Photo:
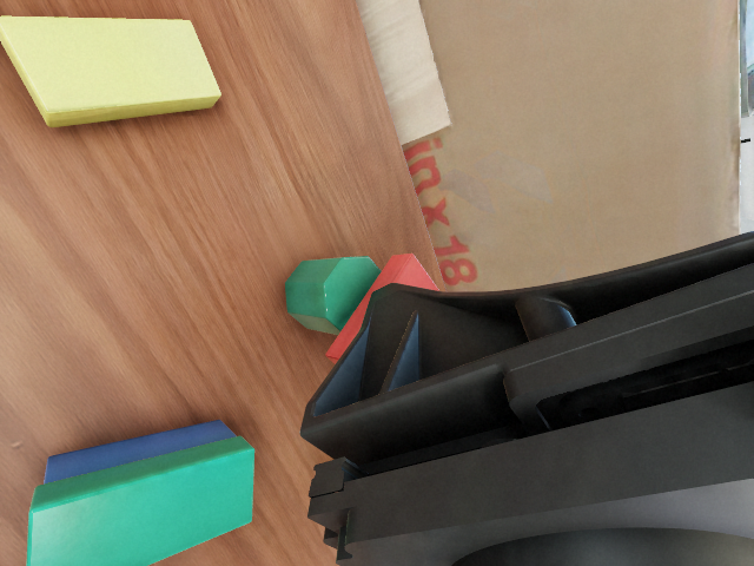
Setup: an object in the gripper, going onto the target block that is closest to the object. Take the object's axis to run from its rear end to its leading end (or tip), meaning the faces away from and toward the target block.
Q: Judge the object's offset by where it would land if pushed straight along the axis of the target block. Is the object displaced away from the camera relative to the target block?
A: Yes
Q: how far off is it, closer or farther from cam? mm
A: farther, 9.7 mm
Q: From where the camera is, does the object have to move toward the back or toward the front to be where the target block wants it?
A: front
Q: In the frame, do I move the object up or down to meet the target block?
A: up
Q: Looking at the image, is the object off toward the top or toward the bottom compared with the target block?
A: It's off toward the bottom of the image.
